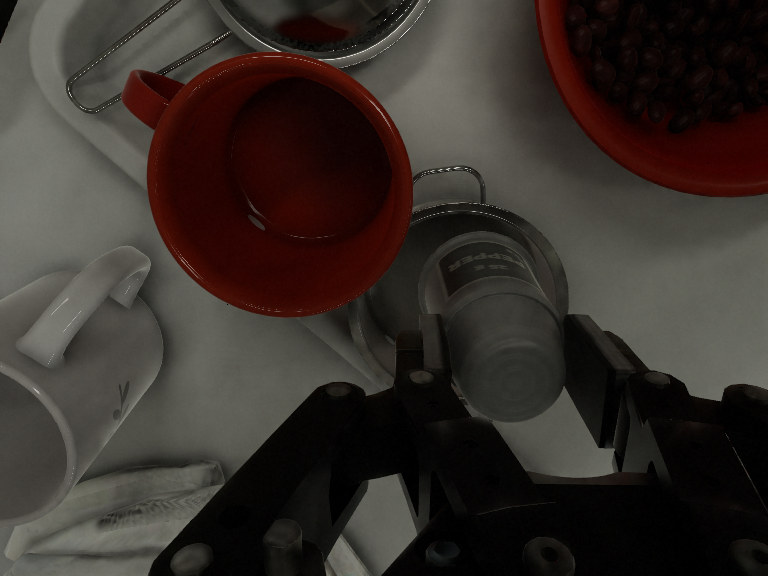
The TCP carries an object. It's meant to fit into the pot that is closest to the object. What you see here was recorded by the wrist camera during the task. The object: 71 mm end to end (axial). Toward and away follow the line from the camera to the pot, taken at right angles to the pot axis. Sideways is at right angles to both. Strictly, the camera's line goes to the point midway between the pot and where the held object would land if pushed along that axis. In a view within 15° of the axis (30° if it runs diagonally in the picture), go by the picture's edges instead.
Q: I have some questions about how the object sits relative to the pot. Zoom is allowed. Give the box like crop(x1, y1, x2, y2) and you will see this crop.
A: crop(210, 90, 660, 540)
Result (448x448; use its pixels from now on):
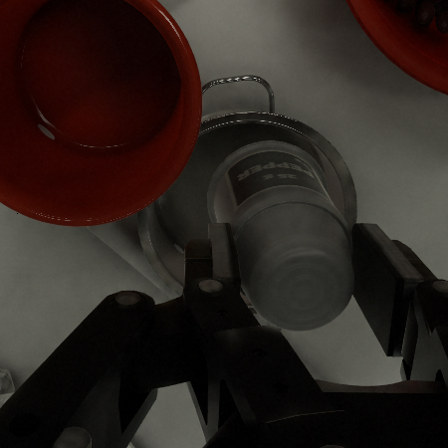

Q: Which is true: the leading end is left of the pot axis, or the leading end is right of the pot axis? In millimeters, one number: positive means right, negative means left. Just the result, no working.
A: 10.7

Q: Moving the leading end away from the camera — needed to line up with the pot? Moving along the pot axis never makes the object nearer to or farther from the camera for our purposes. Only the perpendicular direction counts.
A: Yes

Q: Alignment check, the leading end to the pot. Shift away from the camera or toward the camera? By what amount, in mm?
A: Away, 18.7 mm

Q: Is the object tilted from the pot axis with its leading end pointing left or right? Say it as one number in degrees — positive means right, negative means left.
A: 0.7
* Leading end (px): (266, 197)
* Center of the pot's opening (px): (247, 220)
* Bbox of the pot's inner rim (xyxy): [147, 121, 348, 306]
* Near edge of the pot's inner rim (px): (213, 127)
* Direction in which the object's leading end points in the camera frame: [0.02, -0.36, 0.93]
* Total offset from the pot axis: 21.6 mm
